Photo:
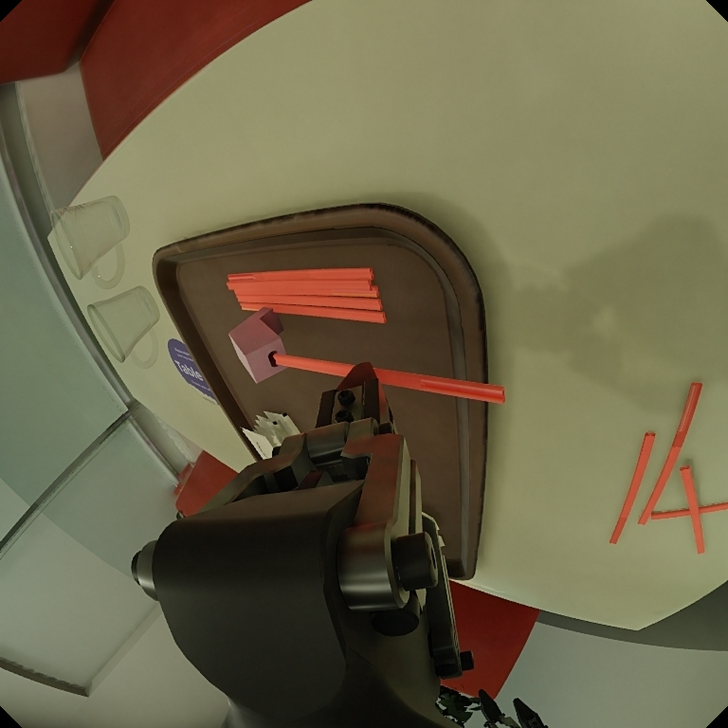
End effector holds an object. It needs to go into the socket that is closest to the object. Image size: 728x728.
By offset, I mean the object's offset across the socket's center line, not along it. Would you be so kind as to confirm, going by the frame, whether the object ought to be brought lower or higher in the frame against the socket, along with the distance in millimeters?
Lower, 2.3 mm
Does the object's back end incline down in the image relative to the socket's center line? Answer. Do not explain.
No
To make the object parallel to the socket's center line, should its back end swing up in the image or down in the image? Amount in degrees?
Down, 12°
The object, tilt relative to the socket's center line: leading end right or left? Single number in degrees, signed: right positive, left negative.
-16
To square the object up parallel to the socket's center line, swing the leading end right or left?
Right
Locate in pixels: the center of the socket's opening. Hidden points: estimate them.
[274, 358]
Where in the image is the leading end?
[276, 359]
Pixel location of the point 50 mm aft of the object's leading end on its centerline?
[336, 368]
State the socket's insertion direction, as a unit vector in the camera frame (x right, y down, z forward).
[-0.55, -0.37, 0.75]
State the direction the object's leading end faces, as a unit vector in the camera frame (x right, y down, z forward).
[-0.74, -0.10, 0.66]
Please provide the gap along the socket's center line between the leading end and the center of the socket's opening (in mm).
5.5 mm
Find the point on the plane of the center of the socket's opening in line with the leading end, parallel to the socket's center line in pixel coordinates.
[273, 355]
